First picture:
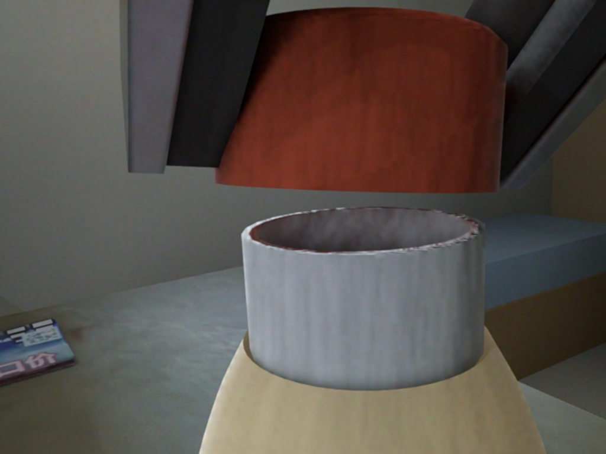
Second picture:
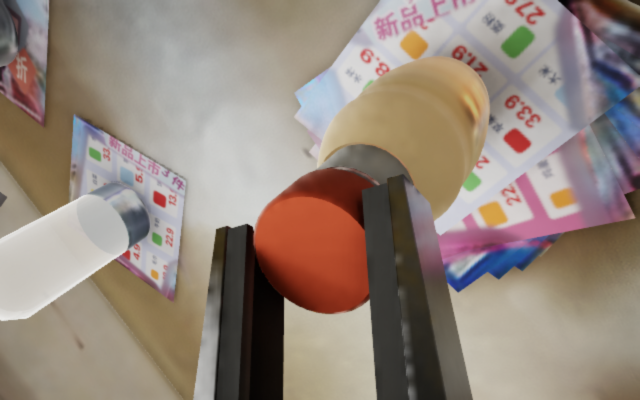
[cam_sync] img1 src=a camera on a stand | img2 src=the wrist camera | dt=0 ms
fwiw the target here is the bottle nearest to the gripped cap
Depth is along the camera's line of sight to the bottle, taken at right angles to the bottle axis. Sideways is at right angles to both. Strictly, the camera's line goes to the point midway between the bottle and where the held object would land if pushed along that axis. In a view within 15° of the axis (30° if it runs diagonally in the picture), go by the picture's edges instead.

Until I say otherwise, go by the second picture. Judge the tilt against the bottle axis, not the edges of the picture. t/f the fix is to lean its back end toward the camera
false
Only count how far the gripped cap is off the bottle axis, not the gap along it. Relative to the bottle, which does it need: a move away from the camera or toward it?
toward
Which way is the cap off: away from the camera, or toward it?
away
